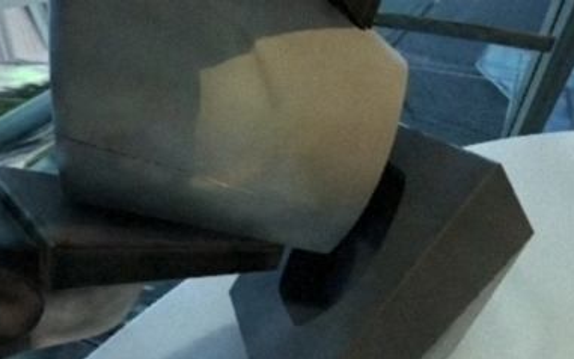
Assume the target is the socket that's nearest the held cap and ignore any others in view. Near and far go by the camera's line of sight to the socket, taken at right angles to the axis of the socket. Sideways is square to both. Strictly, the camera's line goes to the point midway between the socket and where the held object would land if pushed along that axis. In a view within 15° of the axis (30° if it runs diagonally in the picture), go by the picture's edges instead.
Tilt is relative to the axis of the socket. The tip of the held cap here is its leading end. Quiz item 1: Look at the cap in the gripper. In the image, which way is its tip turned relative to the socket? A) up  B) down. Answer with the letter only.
A
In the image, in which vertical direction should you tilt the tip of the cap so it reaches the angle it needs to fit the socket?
Down
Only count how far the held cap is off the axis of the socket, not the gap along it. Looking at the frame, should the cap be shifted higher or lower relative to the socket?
Lower
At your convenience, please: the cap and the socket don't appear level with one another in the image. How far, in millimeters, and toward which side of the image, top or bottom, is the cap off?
Toward the top, 18 mm
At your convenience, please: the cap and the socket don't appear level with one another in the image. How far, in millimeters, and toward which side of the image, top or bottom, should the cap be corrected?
Toward the bottom, 18 mm
